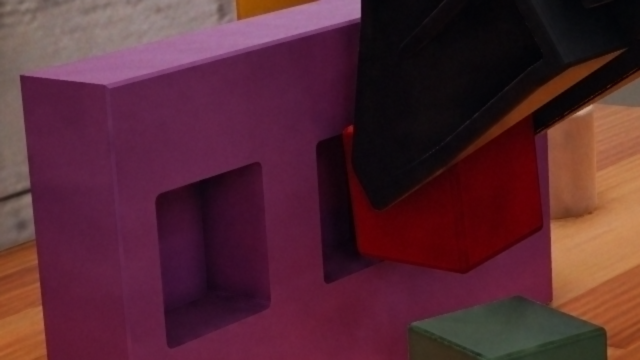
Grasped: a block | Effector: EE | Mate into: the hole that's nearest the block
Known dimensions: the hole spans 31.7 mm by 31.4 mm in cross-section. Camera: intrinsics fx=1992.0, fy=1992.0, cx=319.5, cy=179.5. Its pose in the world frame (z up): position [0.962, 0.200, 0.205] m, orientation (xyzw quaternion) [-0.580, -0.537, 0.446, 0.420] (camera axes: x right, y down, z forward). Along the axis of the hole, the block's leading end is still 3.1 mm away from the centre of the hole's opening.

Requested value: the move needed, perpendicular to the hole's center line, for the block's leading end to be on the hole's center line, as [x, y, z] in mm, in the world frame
[3.9, -3.4, -4.8]
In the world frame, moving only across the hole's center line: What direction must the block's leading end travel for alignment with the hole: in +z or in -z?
-z
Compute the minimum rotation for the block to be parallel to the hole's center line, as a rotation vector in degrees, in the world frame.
[-1, 0, 2]
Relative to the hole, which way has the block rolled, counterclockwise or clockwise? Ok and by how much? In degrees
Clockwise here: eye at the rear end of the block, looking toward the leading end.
counterclockwise, 6°
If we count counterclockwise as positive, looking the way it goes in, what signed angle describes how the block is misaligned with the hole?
6°
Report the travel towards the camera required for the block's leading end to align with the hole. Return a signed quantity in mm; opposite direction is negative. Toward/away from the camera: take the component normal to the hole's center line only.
+3.4
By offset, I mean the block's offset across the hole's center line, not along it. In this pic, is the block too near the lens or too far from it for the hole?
Too far
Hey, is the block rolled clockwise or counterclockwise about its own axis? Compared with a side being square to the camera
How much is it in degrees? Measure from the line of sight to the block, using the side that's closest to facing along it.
counterclockwise, 23°
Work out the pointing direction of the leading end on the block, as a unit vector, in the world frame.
[-0.68, -0.73, -0.01]
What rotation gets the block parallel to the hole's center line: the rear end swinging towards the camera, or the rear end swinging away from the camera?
away
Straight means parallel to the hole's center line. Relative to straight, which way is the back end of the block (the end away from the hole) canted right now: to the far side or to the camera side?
Camera side
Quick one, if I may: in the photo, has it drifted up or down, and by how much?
Up, 6.2 mm
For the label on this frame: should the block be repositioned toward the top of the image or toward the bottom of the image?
Bottom
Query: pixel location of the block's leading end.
(389, 172)
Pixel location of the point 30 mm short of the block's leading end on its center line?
(500, 187)
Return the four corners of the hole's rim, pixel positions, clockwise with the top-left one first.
(315, 142), (405, 112), (412, 249), (324, 285)
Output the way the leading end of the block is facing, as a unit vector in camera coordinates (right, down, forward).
[-0.75, -0.11, 0.66]
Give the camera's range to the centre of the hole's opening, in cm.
43.6 cm
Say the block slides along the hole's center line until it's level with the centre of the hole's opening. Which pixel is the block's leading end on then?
(378, 171)
